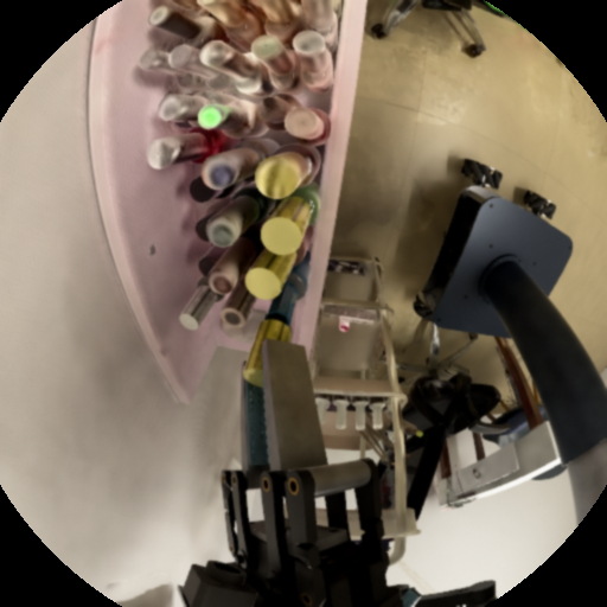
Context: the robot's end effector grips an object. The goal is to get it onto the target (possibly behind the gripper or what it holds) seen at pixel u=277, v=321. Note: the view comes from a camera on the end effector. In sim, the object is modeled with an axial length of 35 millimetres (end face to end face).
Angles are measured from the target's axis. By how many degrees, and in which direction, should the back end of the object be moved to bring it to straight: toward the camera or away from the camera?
3°, toward the camera

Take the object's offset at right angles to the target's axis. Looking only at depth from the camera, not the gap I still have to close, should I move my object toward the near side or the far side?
Toward the near side.
